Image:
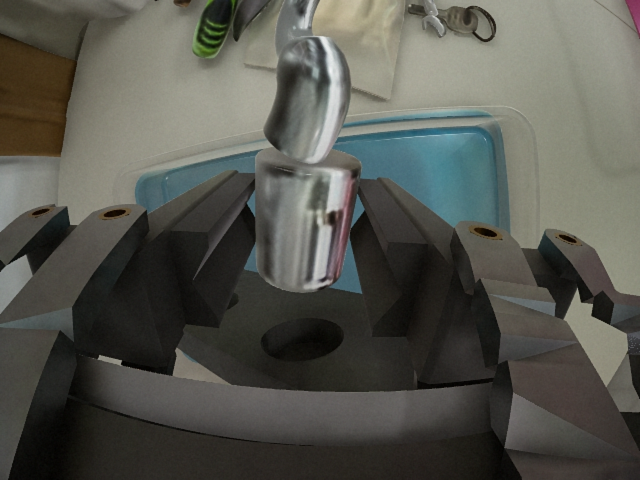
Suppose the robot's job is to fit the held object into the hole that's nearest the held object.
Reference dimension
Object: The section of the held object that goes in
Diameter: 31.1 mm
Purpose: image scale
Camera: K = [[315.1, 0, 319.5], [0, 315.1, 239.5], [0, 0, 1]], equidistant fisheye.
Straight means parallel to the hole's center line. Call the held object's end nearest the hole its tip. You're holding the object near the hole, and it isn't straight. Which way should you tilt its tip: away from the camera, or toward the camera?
toward
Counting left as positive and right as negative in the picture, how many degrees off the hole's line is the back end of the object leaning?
-9°
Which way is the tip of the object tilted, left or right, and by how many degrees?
Left, 9 degrees
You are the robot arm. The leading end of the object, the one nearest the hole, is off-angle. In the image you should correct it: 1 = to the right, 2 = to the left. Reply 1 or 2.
1
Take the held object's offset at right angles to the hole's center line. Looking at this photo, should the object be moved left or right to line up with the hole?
It should be moved left.
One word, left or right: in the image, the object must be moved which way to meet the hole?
left
